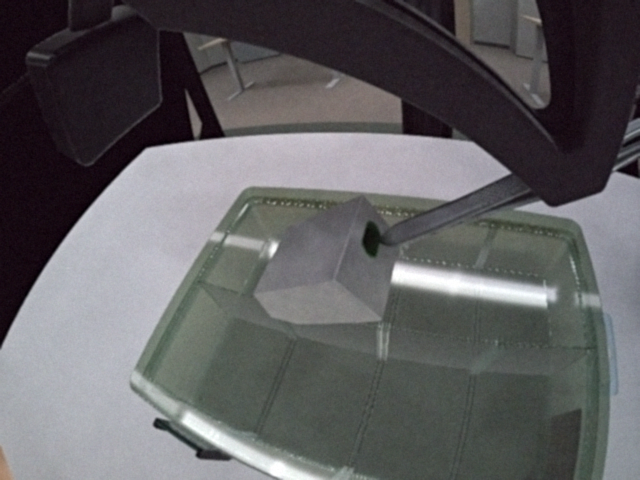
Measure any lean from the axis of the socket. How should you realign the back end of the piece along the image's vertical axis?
Tilt it down

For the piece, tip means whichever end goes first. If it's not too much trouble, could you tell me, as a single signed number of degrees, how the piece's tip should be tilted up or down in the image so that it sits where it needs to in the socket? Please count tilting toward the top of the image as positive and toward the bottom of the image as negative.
+4°

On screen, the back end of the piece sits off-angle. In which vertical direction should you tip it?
Down

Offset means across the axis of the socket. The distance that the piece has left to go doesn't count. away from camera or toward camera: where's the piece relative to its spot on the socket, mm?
away from camera, 2.2 mm

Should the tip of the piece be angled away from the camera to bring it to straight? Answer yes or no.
no

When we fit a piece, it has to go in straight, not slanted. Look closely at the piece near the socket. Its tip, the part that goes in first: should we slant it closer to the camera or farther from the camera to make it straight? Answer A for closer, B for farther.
A

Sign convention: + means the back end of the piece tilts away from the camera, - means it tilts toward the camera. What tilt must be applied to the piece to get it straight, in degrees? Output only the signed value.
+3

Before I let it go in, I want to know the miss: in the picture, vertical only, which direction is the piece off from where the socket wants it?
Down

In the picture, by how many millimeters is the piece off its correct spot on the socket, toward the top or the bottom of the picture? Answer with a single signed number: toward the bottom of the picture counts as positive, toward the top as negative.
+1.5 mm

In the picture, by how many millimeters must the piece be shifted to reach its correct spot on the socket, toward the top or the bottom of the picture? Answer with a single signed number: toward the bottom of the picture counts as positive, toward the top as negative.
-1.5 mm
